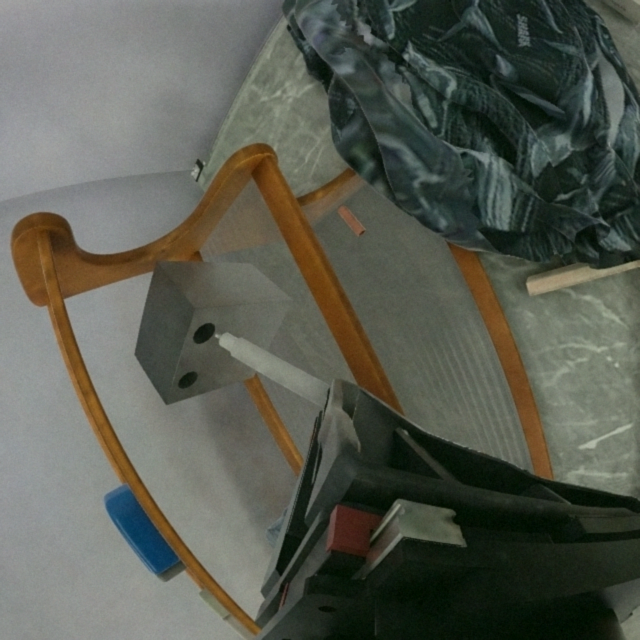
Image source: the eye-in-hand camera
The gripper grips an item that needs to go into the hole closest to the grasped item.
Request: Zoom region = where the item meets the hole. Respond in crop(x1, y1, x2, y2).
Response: crop(130, 270, 280, 420)
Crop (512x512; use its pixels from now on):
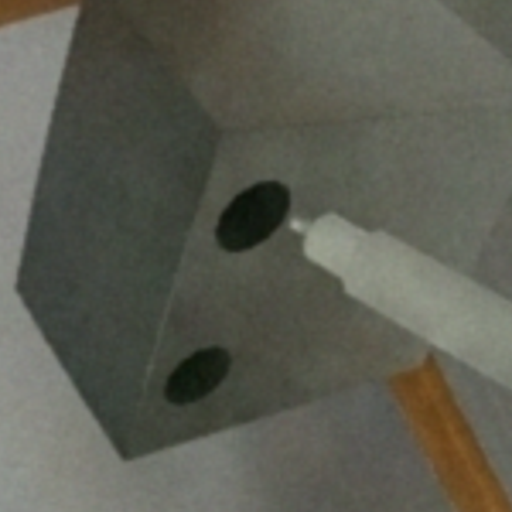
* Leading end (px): (292, 219)
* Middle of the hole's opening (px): (253, 217)
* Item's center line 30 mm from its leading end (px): (457, 315)
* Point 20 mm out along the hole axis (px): (327, 304)
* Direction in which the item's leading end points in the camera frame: [-0.86, -0.40, 0.32]
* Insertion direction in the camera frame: [-0.71, -0.60, 0.38]
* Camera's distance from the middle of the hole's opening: 16.8 cm
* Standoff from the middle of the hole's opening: 8.9 mm
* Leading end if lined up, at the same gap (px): (285, 254)
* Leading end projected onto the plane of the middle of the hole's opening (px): (260, 181)

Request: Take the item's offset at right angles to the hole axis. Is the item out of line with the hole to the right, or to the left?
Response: right

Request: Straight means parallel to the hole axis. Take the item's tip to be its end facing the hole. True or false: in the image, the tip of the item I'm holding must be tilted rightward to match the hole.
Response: True

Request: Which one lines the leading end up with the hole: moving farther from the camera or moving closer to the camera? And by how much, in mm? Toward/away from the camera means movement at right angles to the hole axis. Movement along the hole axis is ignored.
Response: Farther, 5.8 mm

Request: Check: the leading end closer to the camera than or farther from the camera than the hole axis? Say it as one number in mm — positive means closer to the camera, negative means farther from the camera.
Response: 5.8
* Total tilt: 15 deg
